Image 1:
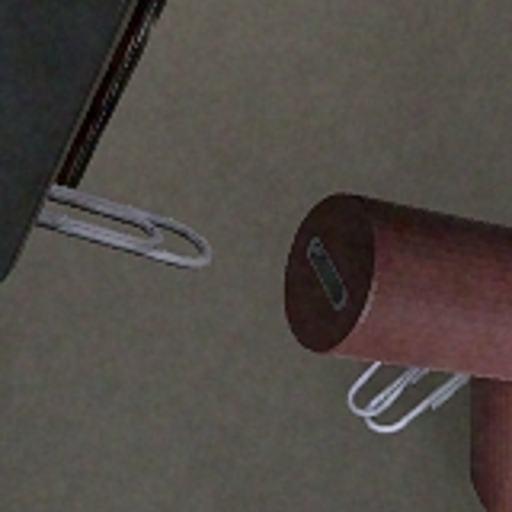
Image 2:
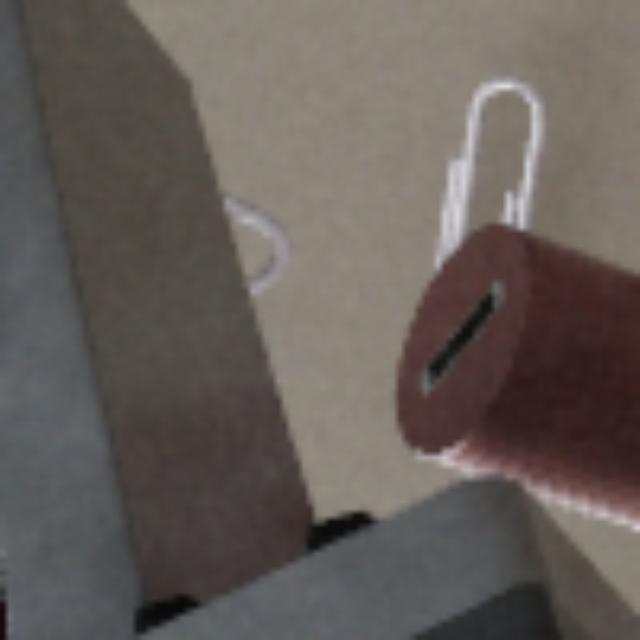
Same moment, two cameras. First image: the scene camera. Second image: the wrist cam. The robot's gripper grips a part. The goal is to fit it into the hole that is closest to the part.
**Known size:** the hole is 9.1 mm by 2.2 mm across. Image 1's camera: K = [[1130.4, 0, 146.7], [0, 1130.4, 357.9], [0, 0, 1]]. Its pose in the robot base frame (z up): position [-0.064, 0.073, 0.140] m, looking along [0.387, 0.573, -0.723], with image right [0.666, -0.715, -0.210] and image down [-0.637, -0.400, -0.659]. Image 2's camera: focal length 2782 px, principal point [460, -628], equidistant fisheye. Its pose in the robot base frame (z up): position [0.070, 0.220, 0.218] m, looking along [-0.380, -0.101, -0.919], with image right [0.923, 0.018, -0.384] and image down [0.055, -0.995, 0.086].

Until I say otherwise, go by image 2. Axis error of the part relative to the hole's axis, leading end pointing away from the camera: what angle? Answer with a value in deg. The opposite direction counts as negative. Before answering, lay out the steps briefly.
If it were straight, the part would be seen about 68° from end-on
It's seen about 62° from end-on
Its back end leans 68 - 62 = 6° toward the camera, so its leading end points away from the camera
=> 6

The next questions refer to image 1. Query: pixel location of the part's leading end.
[211, 253]

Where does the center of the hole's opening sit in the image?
[326, 272]

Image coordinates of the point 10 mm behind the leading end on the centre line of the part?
[123, 227]

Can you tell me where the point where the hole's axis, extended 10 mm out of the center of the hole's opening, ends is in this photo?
[246, 258]

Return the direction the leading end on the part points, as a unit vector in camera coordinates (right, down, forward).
[0.90, 0.23, 0.36]

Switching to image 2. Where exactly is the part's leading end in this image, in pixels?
[281, 275]

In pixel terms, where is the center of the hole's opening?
[460, 338]

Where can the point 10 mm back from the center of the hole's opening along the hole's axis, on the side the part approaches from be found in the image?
[337, 292]

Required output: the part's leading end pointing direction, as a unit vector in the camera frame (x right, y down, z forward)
[0.77, 0.51, 0.38]

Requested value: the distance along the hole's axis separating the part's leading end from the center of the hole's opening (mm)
14.3

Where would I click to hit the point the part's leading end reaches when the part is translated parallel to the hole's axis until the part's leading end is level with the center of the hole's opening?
[458, 342]

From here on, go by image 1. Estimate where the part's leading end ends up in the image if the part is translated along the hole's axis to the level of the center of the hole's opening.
[327, 273]
